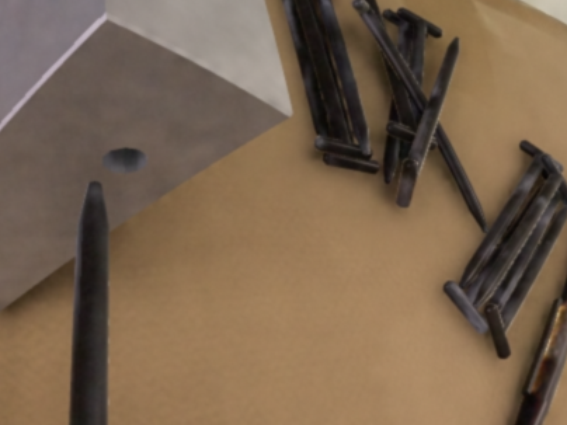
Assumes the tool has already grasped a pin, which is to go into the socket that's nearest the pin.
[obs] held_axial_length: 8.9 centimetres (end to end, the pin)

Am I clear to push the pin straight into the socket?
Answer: Not yet. Tilt the pin's tail end 3 degrees right and 7 degrees away from the camera, pivoting on its leading end. Move the pin 4.7 mm right. Then guide it straight in.
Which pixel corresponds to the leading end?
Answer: (94, 182)
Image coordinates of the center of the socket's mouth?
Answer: (124, 160)
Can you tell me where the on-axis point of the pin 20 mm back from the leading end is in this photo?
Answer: (91, 295)
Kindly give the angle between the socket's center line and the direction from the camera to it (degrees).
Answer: 55
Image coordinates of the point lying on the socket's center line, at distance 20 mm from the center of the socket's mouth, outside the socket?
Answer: (132, 276)
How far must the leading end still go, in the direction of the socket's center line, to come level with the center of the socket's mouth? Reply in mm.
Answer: 3.7 mm
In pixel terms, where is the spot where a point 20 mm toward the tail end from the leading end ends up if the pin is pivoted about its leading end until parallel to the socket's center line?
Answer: (100, 303)
